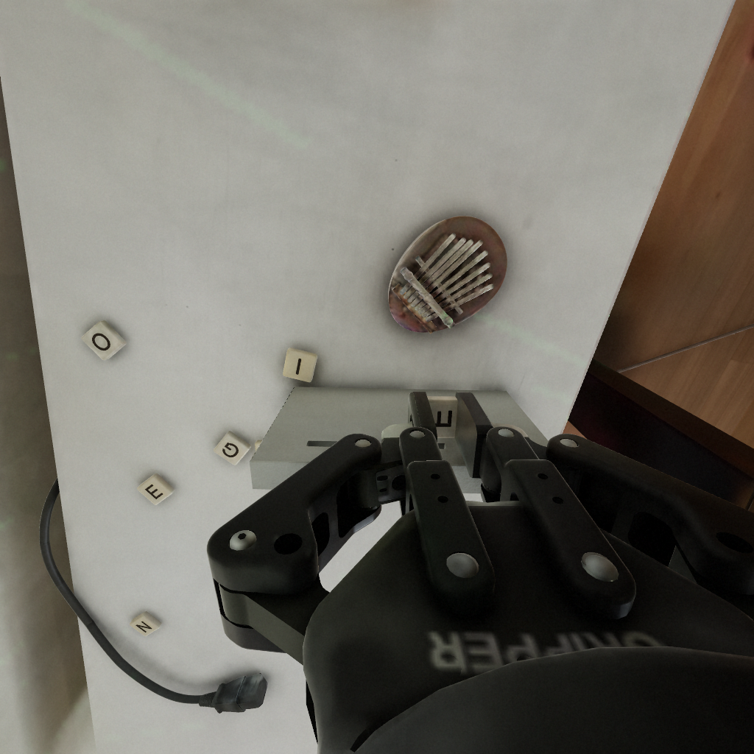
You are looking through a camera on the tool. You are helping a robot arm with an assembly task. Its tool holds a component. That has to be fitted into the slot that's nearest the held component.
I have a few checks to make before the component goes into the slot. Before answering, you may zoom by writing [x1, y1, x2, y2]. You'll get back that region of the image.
[380, 380, 500, 500]
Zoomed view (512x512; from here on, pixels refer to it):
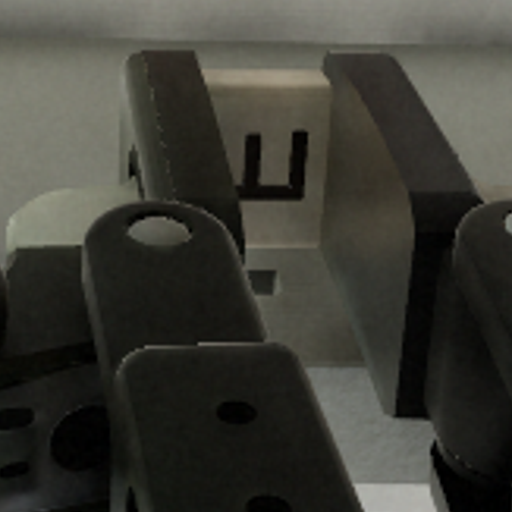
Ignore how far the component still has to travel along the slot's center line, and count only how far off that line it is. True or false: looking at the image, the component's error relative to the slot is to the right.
True
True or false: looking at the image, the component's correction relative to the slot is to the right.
False
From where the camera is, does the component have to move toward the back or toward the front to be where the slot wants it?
back
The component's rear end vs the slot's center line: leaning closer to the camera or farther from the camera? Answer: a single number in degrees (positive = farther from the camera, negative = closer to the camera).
1
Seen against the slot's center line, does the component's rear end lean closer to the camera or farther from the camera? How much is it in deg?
1° farther
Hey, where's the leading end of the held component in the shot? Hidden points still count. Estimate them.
x=244, y=240
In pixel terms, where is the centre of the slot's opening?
x=192, y=280
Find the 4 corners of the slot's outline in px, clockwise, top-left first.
x=104, y=267, x=276, y=270, x=283, y=294, x=107, y=291
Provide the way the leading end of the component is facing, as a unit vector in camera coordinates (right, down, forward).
[0.00, 0.95, 0.33]
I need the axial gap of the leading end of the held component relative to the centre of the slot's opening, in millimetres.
8.0
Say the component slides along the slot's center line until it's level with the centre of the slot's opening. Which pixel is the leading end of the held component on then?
x=239, y=303
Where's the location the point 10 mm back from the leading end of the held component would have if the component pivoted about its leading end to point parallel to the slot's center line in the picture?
x=251, y=157
